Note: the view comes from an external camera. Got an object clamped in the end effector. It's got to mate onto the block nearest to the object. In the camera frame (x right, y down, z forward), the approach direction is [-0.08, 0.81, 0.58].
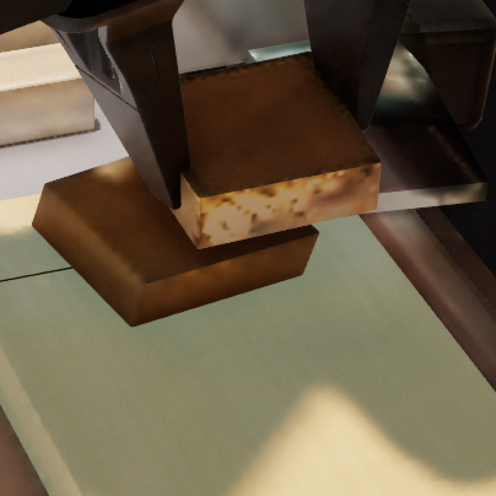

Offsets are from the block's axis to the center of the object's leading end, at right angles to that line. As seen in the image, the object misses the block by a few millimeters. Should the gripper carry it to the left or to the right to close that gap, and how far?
To the left, 15.4 mm
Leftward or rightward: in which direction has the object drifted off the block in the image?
Rightward
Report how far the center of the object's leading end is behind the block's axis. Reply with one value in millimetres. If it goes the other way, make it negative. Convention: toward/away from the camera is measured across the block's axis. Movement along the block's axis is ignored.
4.2
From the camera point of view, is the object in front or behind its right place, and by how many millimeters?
Behind, 4.2 mm
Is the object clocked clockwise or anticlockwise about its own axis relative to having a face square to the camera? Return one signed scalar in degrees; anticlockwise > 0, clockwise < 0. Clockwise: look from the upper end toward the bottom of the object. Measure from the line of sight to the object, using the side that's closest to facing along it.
20
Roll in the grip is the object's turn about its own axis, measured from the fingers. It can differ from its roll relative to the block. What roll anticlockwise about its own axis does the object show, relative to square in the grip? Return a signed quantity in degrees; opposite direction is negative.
-15
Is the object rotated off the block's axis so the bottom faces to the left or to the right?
right
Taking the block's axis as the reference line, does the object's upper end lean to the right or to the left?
left
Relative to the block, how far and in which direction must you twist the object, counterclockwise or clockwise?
Twist it 15° counterclockwise.
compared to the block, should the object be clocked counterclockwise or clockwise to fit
counterclockwise
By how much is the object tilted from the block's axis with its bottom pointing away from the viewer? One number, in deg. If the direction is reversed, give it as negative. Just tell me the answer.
1
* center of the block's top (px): x=181, y=206
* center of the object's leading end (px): x=251, y=175
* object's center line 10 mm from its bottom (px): x=252, y=140
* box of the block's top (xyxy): [41, 126, 321, 292]
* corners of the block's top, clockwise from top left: x=41, y=180, x=206, y=126, x=321, y=230, x=152, y=292
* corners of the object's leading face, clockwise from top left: x=121, y=136, x=308, y=101, x=380, y=214, x=183, y=254
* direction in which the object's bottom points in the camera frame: [-0.01, 0.80, 0.60]
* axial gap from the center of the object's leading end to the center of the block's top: 7.5 mm
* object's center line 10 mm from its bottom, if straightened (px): x=255, y=140
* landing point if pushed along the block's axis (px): x=248, y=201
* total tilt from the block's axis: 4°
